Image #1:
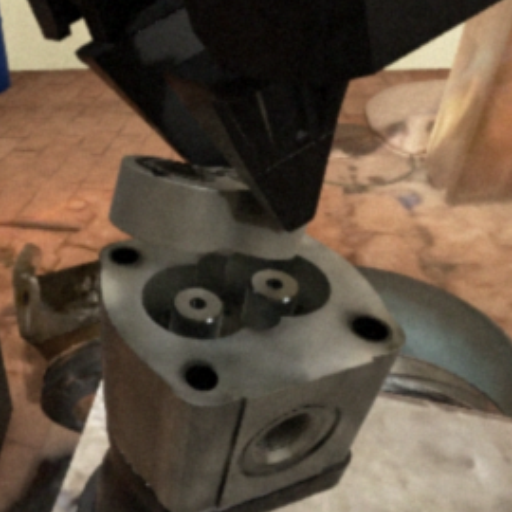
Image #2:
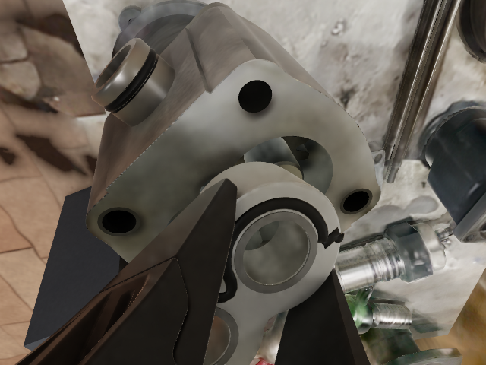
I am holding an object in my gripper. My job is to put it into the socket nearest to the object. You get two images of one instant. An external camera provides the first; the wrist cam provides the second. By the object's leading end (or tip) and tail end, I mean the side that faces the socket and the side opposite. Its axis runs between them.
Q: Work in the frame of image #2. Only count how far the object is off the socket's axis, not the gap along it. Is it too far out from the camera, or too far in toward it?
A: Too far in toward the camera, 3.4 mm.
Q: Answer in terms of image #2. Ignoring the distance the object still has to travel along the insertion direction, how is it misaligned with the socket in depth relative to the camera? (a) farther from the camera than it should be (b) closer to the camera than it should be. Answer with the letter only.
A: b
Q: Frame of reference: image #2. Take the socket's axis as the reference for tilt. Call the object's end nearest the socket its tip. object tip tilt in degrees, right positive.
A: -9.4
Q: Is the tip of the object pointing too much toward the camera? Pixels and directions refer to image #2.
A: No
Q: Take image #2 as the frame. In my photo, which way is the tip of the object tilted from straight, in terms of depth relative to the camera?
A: Away from the camera
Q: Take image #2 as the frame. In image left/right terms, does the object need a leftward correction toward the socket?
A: No
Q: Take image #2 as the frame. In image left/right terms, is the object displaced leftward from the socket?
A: Yes
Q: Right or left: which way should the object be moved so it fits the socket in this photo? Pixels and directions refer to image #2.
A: right
